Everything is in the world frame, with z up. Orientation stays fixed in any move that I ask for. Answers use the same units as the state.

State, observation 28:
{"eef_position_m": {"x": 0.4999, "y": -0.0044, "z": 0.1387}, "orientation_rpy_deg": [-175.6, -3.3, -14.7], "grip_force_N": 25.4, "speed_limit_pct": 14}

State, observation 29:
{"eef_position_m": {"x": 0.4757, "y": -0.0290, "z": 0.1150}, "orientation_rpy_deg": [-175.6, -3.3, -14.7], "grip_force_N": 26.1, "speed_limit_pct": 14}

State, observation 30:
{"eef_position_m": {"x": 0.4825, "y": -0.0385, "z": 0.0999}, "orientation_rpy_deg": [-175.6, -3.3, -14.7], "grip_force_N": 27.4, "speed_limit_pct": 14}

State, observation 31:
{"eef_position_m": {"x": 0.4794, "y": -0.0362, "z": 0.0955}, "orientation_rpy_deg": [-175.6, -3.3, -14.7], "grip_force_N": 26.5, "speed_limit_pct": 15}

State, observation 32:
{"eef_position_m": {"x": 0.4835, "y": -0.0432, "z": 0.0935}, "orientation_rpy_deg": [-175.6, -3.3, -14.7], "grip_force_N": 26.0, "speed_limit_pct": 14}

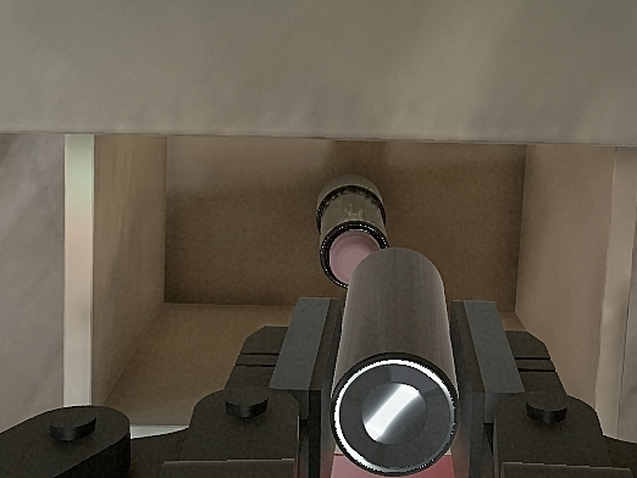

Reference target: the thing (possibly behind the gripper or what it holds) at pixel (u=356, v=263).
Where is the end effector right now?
{"x": 0.4835, "y": -0.0432, "z": 0.0935}
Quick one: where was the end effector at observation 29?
{"x": 0.4757, "y": -0.0290, "z": 0.1150}
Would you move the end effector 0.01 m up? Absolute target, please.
{"x": 0.4835, "y": -0.0432, "z": 0.1035}
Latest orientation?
[-175.6, -3.3, -14.7]
